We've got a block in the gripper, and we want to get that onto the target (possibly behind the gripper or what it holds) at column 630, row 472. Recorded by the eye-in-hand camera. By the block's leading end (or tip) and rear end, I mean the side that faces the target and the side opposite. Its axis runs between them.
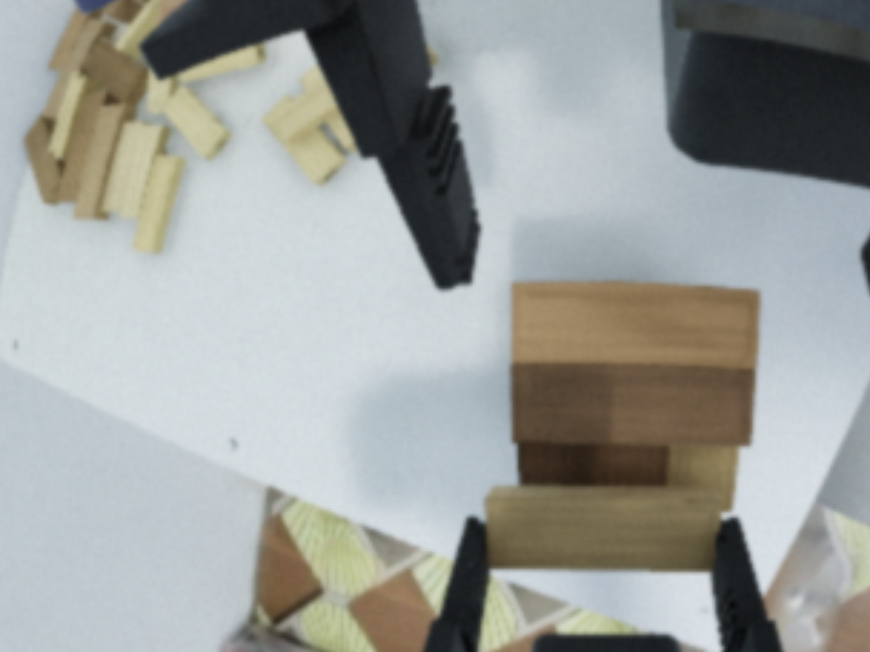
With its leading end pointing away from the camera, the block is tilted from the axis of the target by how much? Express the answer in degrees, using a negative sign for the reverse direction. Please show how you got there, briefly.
If it were straight, the block would be seen about 19° from end-on
It's seen about 19° from end-on
Its rear end leans 19 - 19 = 0°
Final answer: 0
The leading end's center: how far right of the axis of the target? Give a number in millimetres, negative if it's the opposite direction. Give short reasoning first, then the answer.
Leading end at (603,520), target at (630,472)
Gap along the axis ≈ 2.7 mm
Pushed straight on, it lands at (602,517)
Its miss has a component of 34.2 px left
Scale that way ≈ 3.31 px/mm
Offset = 34.2 / 3.31 = 10.3 mm
Final answer: -10.3
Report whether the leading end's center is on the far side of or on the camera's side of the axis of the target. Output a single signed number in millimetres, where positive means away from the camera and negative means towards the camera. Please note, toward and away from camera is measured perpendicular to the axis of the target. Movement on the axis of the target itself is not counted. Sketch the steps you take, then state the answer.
Leading end at (603,520), target at (630,472)
Gap along the axis ≈ 2.7 mm
Pushed straight on, it lands at (602,517)
Its miss has a component of 41.0 px away from the camera
Scale that way ≈ 3.17 px/mm
Offset = 41.0 / 3.17 = 12.9 mm
Final answer: 12.9
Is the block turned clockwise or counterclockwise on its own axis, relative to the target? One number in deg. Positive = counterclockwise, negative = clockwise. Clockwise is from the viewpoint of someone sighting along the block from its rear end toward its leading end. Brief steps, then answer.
Across its leading end, its midline runs from (493,519) to (711,521)
Matched to the target, that would run from (493,518) to (711,523)
So it's rolled about 1° counterclockwise
Final answer: 1
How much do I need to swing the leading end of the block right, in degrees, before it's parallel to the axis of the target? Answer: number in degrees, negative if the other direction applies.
-1
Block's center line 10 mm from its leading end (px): (603,532)
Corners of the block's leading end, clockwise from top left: (492,484), (714,487), (708,555), (495,552)
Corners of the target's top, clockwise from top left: (594,434), (670,436), (665,509), (592,508)
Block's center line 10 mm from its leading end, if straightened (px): (603,532)
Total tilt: 1°
